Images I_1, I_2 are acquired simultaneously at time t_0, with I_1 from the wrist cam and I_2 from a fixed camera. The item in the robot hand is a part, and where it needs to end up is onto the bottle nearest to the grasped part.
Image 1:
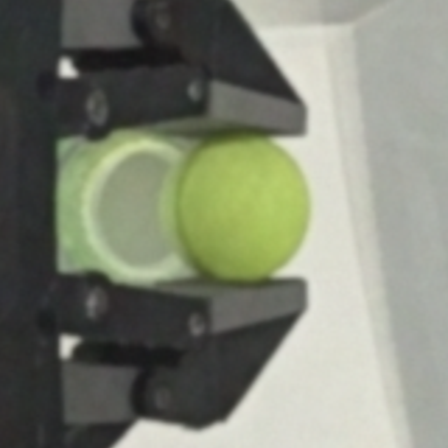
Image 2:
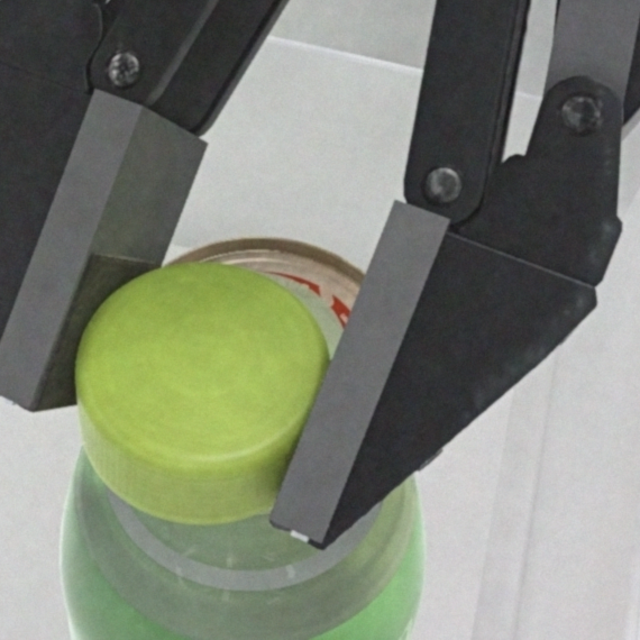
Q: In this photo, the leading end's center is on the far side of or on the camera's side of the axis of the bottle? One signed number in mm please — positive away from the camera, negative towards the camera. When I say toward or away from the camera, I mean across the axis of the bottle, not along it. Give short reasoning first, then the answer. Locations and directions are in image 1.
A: Image 1: leading end at (227, 208), bottle at (157, 210)
Image 2: leading end at (202, 413), bottle at (249, 346)
Let g be the gap along the axis, d the offset away from image 1's camera, and s the offset downward in image 1
s ≈ -1.0 mm
In image 1 it looks 15.1 mm out along the axis: 0.23 g + 0.97 d + 0.01 s = 15.1
In image 2 it looks -8.3 mm out along the axis: 0.58 g - 0.74 d + 0.35 s = -8.3
Solving: g = 4.7 mm, d = 14.5 mm
Answer: 14.5
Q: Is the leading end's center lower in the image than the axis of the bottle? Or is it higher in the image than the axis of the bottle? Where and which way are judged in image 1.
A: higher
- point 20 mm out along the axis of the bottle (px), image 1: (180, 211)
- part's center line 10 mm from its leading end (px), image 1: (242, 207)
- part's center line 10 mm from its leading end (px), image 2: (203, 366)
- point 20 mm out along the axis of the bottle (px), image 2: (253, 248)
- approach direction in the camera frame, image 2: [0.00, 0.62, 0.78]
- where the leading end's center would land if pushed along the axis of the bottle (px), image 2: (202, 432)
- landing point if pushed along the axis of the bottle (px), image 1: (221, 208)
